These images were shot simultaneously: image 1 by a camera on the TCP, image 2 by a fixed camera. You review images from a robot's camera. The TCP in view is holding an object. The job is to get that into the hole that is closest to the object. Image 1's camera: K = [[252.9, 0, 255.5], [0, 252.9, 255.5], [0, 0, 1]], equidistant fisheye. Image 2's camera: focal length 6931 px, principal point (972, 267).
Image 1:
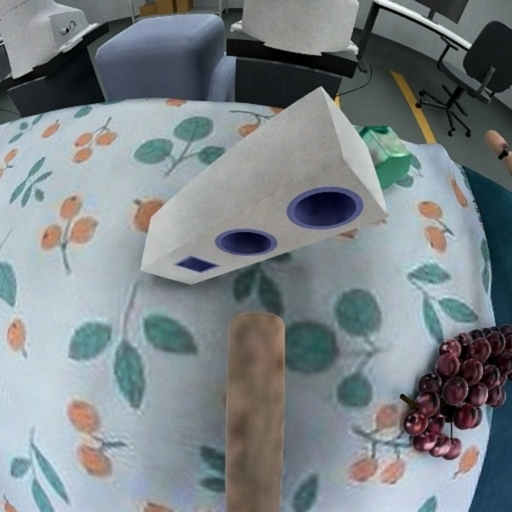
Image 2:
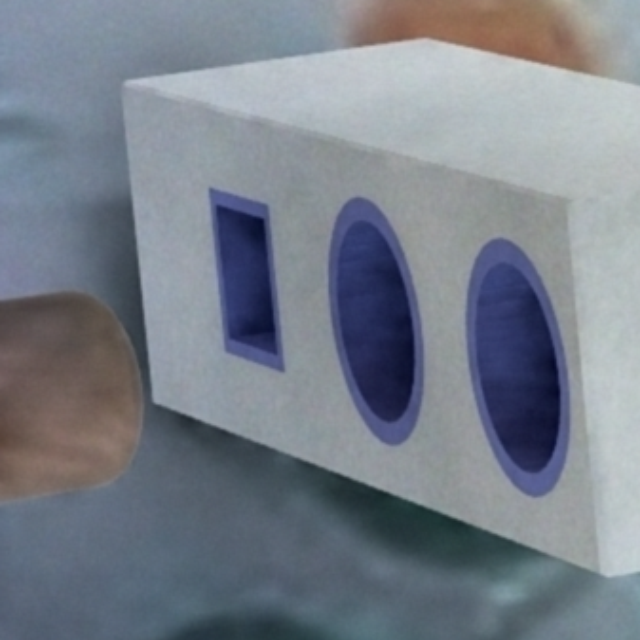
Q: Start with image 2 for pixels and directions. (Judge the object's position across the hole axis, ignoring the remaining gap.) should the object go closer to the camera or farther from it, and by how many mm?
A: farther from the camera, 5 mm
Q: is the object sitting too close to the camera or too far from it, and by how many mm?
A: too close to the camera, 5 mm
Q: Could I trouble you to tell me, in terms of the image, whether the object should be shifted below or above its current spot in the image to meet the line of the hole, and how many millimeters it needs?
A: Above, 2 mm
